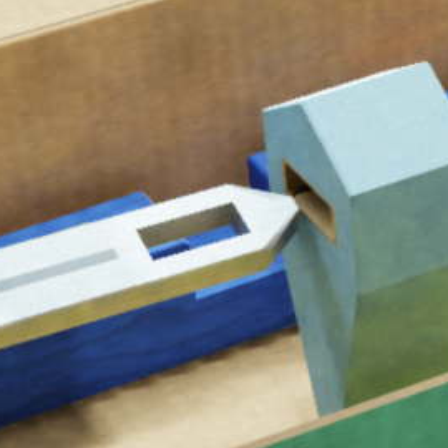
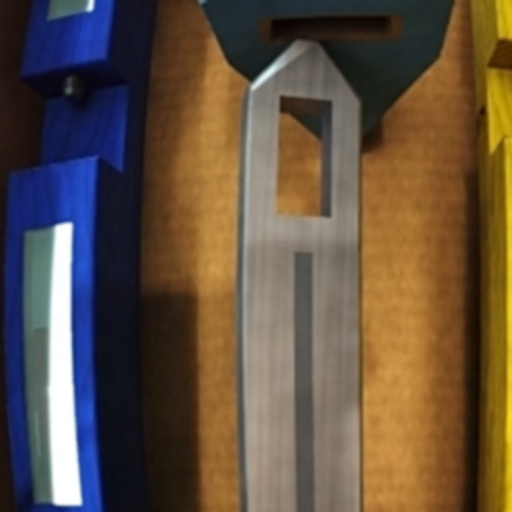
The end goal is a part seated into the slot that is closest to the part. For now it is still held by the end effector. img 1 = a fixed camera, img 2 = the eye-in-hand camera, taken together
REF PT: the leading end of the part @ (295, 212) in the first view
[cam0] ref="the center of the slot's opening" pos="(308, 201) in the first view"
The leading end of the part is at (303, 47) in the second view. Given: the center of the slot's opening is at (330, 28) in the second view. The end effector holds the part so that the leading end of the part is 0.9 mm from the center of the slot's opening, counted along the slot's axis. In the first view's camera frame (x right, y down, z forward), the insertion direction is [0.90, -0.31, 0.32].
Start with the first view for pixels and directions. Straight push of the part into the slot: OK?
Not yet. Turn the part 18° counterclockwise, as seen from its tail end. Shift the part 1 mm toward the top of the picture and 7 mm to the near side. Then slide it straight in.
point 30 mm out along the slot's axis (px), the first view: (174, 245)
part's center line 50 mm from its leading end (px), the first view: (69, 278)
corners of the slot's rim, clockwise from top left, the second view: (264, 20), (393, 15), (391, 39), (271, 42)
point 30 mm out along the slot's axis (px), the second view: (329, 186)
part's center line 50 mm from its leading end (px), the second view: (298, 316)
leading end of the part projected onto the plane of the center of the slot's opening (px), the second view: (303, 43)
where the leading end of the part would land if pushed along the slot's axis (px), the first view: (300, 211)

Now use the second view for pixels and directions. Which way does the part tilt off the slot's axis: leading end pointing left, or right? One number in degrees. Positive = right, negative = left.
+1

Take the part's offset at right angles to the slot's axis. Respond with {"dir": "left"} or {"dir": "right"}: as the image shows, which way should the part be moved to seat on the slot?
{"dir": "right"}

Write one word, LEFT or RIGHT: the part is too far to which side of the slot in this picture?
LEFT
